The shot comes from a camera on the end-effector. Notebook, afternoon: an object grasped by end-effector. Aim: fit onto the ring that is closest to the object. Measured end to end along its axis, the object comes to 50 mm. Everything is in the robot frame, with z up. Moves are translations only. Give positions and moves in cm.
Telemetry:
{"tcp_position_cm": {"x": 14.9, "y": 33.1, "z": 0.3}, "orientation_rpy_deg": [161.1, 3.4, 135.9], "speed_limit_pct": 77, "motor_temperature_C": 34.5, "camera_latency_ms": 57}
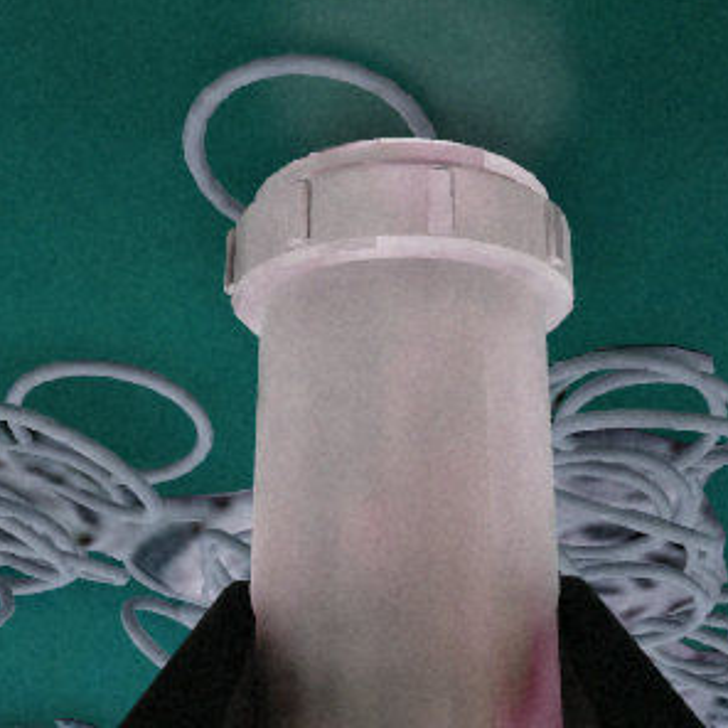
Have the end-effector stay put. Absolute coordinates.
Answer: {"x": 14.9, "y": 33.1, "z": 0.3}
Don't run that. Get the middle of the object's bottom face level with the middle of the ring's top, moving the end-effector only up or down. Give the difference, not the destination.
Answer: {"x": 0.0, "y": 0.0, "z": -0.6}
